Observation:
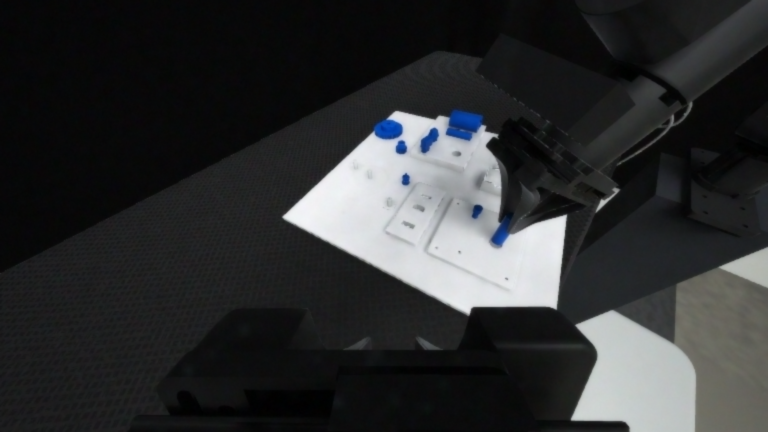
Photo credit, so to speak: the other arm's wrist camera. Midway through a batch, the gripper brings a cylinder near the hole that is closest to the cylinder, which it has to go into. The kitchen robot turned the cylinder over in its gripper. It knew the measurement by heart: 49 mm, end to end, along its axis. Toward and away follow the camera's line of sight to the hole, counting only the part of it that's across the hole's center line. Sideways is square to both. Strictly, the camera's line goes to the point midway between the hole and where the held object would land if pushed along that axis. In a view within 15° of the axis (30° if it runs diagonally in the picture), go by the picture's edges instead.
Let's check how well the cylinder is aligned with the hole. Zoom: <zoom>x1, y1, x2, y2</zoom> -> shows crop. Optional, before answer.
<zoom>460, 180, 560, 280</zoom>
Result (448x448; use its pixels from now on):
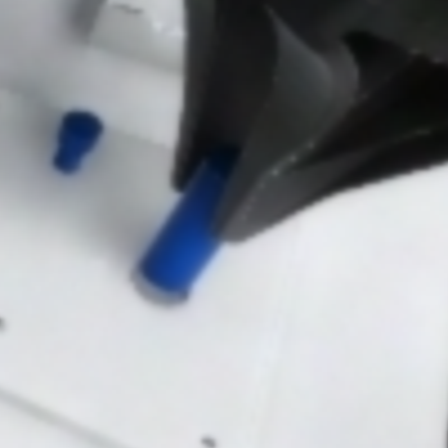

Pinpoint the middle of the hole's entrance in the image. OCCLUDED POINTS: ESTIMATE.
(160,281)

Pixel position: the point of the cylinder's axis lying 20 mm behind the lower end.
(194,231)

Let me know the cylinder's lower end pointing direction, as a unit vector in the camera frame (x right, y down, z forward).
[0.00, 0.64, 0.77]

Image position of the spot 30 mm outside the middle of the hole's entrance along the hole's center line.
(197,224)

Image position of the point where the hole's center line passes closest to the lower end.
(166,272)

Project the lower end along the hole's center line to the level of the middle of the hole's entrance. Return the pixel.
(160,280)

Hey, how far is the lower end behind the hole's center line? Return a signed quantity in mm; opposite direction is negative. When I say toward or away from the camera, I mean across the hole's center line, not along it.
1

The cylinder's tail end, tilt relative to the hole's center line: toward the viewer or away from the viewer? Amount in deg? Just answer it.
away, 3°

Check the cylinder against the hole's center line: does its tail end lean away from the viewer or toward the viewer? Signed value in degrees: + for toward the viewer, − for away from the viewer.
-3

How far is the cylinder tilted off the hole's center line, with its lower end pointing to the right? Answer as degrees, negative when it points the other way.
-1
